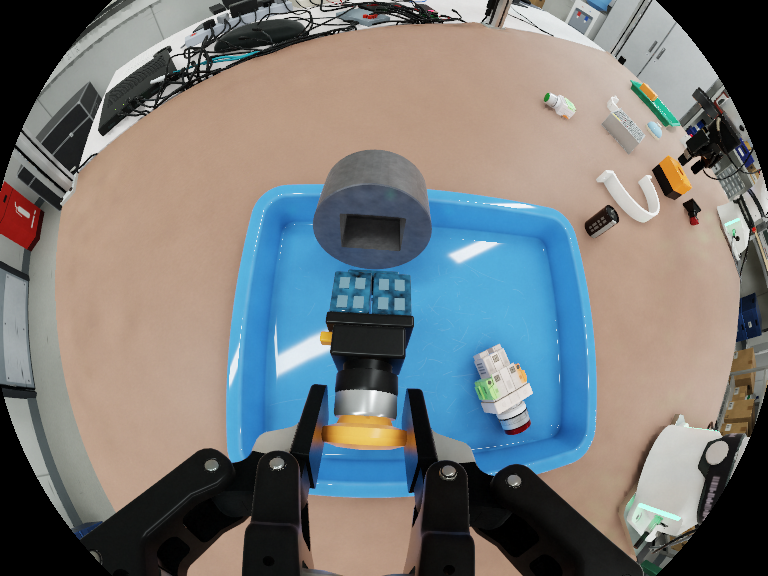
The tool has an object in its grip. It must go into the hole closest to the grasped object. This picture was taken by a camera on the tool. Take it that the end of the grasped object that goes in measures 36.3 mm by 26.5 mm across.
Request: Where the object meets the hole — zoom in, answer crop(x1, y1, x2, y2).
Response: crop(170, 110, 580, 520)
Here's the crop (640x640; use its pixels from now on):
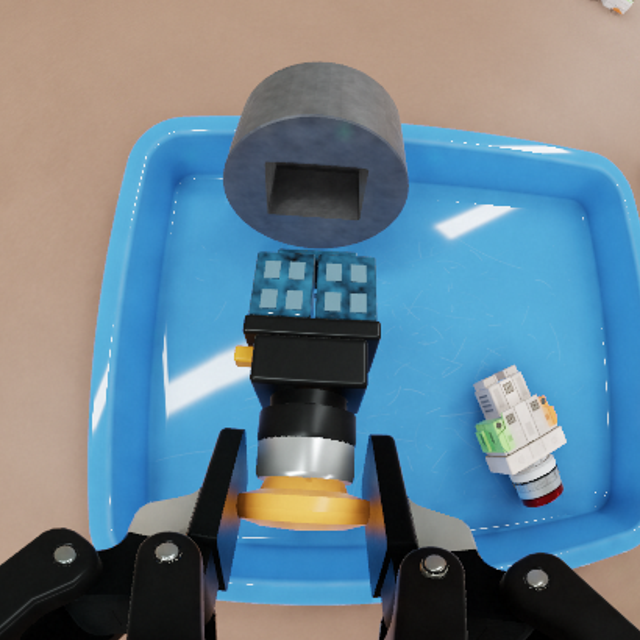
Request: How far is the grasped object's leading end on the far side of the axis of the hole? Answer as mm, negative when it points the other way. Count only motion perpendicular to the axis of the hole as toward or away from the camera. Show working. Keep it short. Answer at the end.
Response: Leading end at (317, 264), hole at (314, 192)
Gap along the axis ≈ 43.7 mm
Pushed straight in, it lands at (323, 172)
Its miss has a component of 20.1 px nearer to the camera
Scale that way ≈ 1.82 px/mm
Offset = 20.1 / 1.82 = 11.0 mm
Answer: -11.0
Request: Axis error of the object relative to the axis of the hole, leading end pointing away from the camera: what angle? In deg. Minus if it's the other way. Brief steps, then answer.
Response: Leading end at (317, 264)
50 mm back along its center line: (307, 418)
If it were straight, that would be at (307, 418)
The difference has a component of 0.6 px further from the camera
At about 0.95 px/mm, that's 0.6 / 0.95 = 0.6 mm
Its rear end leans asin(0.6 / 50) = 1° that way, so its leading end points nearer to the camera
Answer: -1
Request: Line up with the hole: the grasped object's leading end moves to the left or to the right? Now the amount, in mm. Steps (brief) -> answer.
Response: Leading end at (317, 264), hole at (314, 192)
Gap along the axis ≈ 43.7 mm
Pushed straight in, it lands at (323, 172)
Its miss has a component of 7.2 px to the right
Scale that way ≈ 2.53 px/mm
Offset = 7.2 / 2.53 = 2.8 mm
Answer: Left, 2.8 mm
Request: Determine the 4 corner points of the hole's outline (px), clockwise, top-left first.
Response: (264, 161), (369, 168), (359, 220), (267, 214)
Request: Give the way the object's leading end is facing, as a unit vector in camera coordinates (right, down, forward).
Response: [0.03, -0.84, 0.55]
